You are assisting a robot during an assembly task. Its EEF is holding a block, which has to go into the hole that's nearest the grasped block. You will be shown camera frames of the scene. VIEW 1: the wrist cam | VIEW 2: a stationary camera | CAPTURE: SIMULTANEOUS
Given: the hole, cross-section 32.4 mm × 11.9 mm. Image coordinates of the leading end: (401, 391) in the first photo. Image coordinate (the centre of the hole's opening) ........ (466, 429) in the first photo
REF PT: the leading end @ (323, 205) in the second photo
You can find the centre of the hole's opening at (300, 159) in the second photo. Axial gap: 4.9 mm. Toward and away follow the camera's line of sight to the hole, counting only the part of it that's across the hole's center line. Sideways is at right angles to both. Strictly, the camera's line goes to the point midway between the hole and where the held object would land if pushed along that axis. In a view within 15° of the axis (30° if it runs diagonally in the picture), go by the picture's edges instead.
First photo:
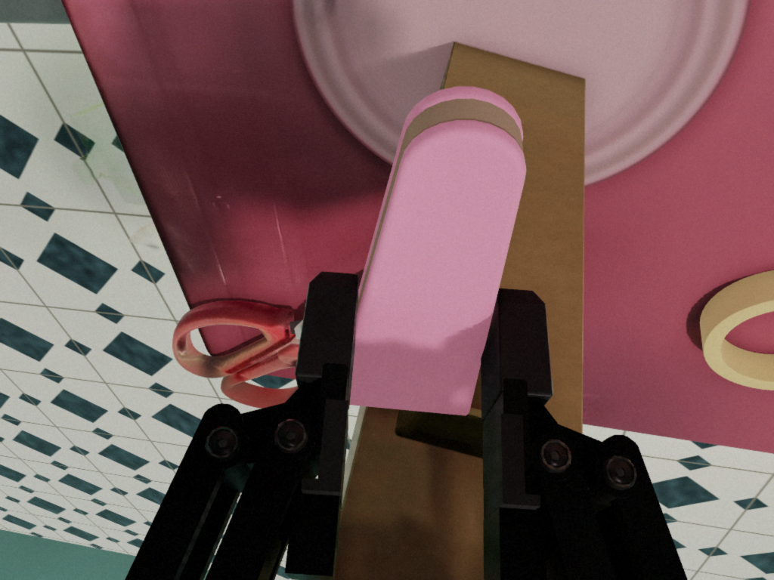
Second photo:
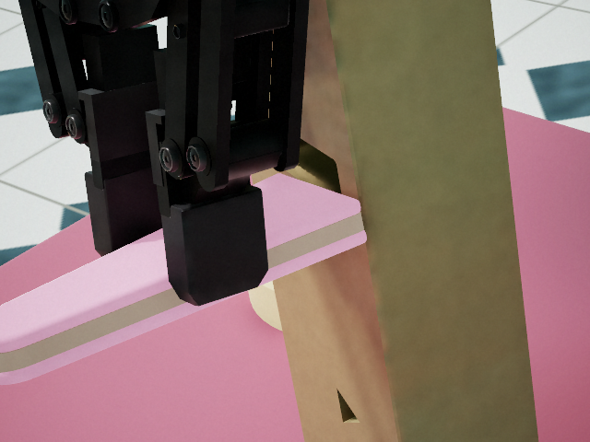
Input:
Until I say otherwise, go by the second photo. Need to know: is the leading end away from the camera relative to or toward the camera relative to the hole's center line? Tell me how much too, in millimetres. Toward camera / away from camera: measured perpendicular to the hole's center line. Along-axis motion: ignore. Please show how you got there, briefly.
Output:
The second photo: leading end at (323, 205), hole at (300, 159)
The first photo: leading end at (401, 391), hole at (466, 429)
Let g be the gap along the axis, d the offset away from the second photo's camera, and s the offset downward in the second photo
s ≈ 10.8 mm
In the second photo it looks -0.7 mm out along the axis: 0.92 g + 0.39 d - 0.01 s = -0.7
In the first photo it looks -16.5 mm across the axis (right is positive): 0.59 d - 0.81 s = -16.5
Solving: g = 4.9 mm, d = -13.1 mm
So: 13.1 mm toward
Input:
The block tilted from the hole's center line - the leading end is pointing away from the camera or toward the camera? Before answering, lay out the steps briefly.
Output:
If it were straight, the block would be seen about 67° from end-on
It's seen about 62° from end-on
Its back end leans 67 - 62 = 5° toward the camera, so its leading end points away from the camera
So: Away
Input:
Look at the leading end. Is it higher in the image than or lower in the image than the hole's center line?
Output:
Lower
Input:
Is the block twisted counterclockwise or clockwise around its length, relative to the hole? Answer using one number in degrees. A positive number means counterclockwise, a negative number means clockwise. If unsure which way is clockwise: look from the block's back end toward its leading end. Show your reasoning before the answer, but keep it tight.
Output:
Across its leading end, its midline runs from (319, 184) to (328, 226)
Matched to the hole, that would run from (321, 185) to (326, 225)
So it's rolled about 8° counterclockwise
So: 8
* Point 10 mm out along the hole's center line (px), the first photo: (479, 410)
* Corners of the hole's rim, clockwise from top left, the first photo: (403, 389), (535, 424), (532, 471), (393, 434)
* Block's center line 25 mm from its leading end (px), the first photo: (417, 334)
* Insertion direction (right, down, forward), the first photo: [-0.18, 0.59, 0.78]
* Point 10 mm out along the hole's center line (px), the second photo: (261, 176)
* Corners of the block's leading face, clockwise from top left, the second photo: (280, 170), (361, 198), (369, 242), (289, 211)
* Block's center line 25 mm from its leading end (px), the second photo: (223, 249)
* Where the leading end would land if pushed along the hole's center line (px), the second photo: (343, 196)
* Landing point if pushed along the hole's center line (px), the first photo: (397, 401)
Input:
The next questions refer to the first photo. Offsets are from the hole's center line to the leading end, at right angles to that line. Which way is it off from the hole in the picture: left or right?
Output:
Left
